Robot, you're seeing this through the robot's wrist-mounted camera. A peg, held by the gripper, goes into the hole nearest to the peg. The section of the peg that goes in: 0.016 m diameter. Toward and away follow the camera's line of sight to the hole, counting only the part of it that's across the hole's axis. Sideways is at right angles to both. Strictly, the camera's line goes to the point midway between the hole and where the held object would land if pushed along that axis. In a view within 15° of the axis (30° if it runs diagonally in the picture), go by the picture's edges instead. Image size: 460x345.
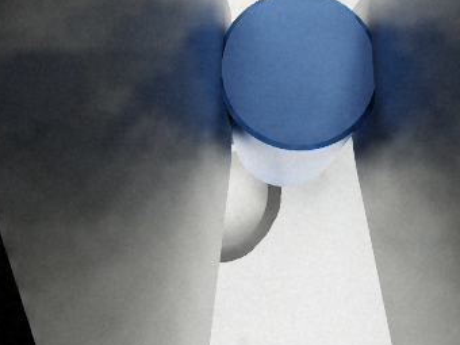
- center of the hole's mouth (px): [218, 194]
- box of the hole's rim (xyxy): [170, 142, 267, 247]
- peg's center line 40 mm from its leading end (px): [296, 88]
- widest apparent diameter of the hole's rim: 106 px
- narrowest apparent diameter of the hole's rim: 96 px
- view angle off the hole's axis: 24°
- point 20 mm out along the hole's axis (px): [162, 176]
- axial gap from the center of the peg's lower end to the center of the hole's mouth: 5.6 mm
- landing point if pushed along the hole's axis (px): [297, 141]

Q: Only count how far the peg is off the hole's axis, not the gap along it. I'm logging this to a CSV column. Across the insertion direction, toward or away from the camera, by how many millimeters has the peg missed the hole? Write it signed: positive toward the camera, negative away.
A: 9.0

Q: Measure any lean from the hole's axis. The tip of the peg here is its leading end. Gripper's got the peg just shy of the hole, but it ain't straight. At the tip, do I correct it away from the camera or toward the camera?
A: Toward

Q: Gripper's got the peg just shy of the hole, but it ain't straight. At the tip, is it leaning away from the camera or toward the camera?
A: Away
